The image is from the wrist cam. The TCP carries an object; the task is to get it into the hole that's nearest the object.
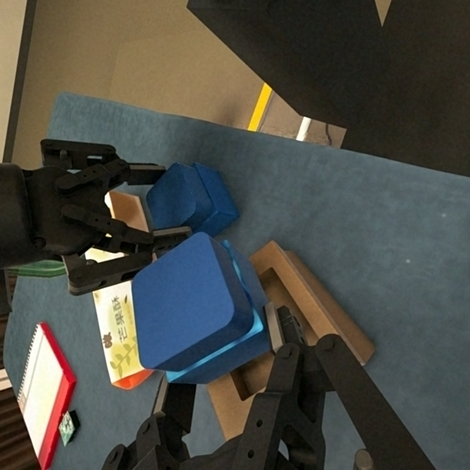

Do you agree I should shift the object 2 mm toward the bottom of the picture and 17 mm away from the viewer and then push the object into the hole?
No. That move goes the wrong way. Swing the object's tail end 3 deg toward the bottom of the picture, pivoting on its leading end. Roll it 5 deg anticlockwise, as seen from its tail end. Shift the object 2 mm toward the bottom of the picture and 17 mm toward the viewer. Then slide it straight in.
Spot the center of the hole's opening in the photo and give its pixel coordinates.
(257, 329)
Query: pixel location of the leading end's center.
(228, 318)
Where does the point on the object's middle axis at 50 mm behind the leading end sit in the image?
(185, 299)
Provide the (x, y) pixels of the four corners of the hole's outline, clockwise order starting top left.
(206, 315), (271, 266), (325, 347), (241, 402)
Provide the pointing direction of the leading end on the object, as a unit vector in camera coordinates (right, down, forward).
[0.47, 0.45, 0.76]
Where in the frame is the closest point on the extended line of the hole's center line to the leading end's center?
(249, 326)
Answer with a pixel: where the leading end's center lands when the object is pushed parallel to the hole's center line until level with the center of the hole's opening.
(237, 320)
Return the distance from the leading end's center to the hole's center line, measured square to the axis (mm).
17 mm
